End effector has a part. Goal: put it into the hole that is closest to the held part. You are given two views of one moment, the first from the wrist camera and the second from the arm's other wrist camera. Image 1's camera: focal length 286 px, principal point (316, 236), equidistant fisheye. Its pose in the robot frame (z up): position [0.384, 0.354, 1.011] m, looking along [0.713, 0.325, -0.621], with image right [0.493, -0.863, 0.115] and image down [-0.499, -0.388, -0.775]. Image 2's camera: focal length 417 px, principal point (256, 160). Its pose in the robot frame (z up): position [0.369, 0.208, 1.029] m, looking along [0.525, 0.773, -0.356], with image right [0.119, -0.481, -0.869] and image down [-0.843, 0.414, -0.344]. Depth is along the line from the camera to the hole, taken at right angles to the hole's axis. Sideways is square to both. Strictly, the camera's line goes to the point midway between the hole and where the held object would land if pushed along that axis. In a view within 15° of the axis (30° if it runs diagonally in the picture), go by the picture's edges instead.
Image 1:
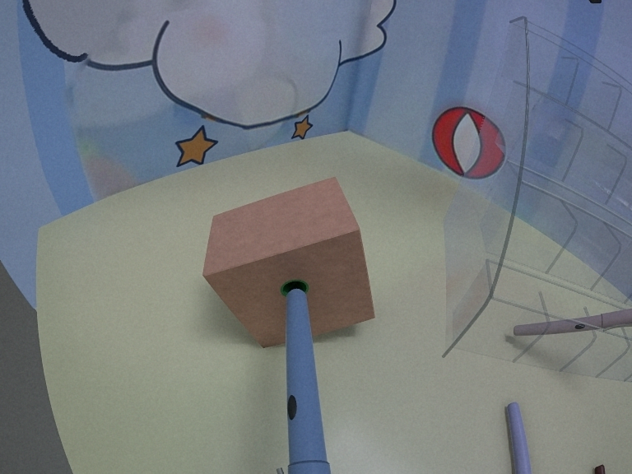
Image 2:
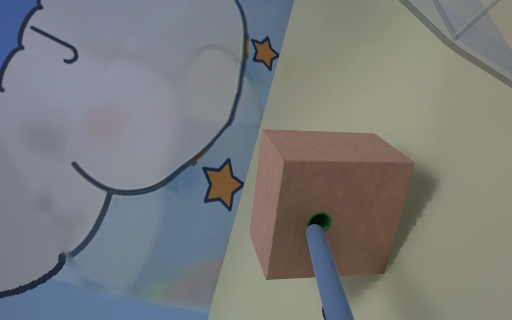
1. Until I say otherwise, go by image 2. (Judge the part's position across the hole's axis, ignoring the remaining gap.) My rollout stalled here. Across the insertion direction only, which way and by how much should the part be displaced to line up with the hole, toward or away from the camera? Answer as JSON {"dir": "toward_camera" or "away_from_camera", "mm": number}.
{"dir": "away_from_camera", "mm": 6}

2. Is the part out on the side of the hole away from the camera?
No

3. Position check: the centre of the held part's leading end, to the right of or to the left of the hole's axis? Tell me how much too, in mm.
left, 5 mm

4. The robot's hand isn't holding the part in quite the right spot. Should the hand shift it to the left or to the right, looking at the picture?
It should shift it to the right.

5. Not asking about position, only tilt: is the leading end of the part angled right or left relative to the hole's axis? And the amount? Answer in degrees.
right, 9 degrees
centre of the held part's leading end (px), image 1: (296, 294)
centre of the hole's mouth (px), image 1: (294, 289)
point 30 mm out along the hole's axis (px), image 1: (301, 335)
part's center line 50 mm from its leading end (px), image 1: (301, 379)
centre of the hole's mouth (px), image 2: (319, 223)
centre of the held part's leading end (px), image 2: (313, 229)
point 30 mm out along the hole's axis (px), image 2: (338, 251)
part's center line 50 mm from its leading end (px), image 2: (331, 288)
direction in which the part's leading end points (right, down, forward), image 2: [-0.04, -0.41, 0.91]
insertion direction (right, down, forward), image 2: [-0.21, -0.39, 0.90]
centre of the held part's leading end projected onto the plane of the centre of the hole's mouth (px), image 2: (308, 220)
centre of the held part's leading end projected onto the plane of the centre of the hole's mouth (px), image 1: (294, 279)

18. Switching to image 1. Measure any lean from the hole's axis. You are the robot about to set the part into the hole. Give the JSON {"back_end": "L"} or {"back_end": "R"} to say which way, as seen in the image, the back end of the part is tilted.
{"back_end": "L"}
